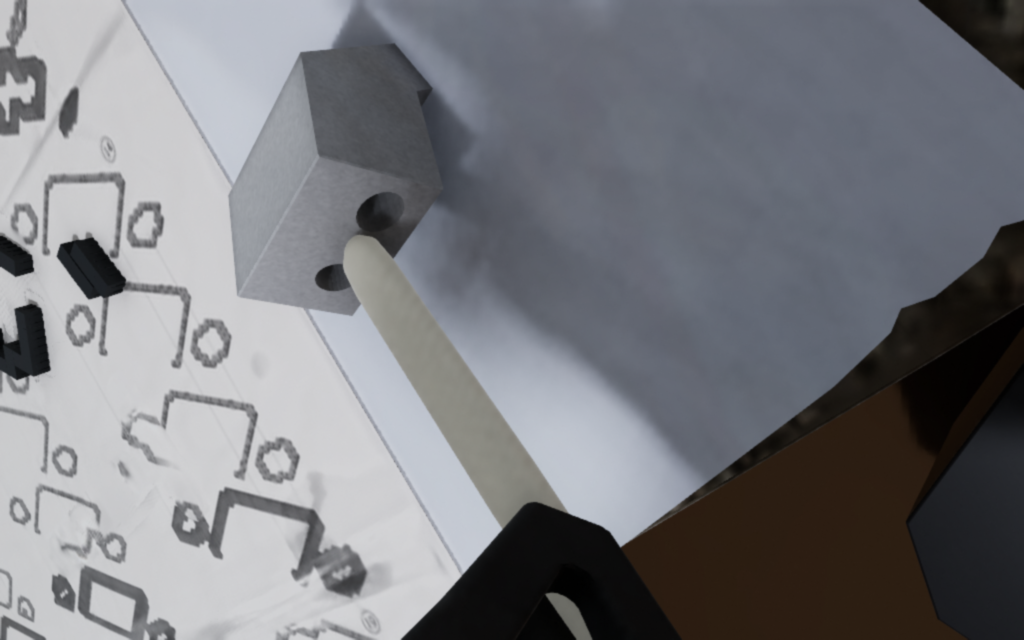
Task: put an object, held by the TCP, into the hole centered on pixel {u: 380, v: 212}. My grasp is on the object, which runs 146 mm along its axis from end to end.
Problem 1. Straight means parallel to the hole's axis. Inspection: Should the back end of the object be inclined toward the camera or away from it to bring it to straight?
The back end should be inclined 11.6° away from the camera.
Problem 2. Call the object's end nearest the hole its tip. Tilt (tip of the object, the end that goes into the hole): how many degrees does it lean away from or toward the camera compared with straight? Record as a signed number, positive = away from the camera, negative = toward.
11.6°
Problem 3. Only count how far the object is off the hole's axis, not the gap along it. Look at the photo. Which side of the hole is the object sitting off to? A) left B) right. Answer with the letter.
A
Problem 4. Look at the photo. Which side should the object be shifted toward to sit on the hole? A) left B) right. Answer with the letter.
B
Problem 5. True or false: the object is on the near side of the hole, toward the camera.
False
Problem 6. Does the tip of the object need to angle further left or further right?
Further right
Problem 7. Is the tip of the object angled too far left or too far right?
Too far left
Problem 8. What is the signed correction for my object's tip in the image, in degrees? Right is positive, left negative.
14.7°
